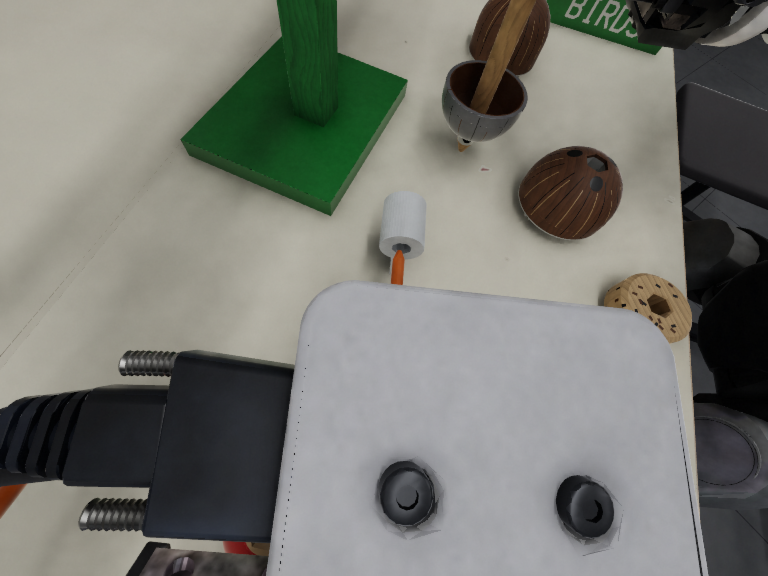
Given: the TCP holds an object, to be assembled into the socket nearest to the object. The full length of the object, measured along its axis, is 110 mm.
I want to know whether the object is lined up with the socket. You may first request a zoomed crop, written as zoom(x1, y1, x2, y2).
zoom(350, 190, 450, 290)
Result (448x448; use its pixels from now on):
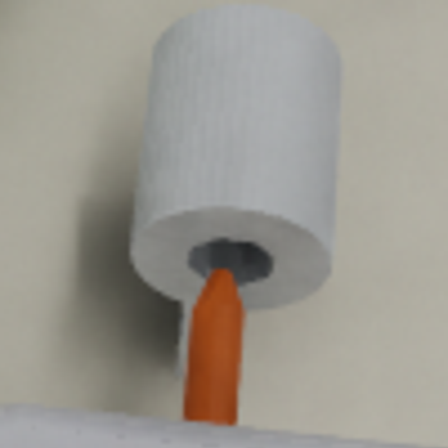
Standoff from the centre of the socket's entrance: 8 mm
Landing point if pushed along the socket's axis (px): (225, 219)
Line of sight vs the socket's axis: 59°
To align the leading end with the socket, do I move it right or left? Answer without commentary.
Right
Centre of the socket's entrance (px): (230, 262)
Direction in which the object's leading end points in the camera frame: [0.09, -0.91, 0.40]
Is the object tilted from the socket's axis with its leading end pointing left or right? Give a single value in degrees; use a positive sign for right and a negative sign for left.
0
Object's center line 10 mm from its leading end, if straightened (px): (215, 343)
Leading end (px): (220, 273)
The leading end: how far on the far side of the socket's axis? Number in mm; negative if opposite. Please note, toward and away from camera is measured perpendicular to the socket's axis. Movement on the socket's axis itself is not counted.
-11
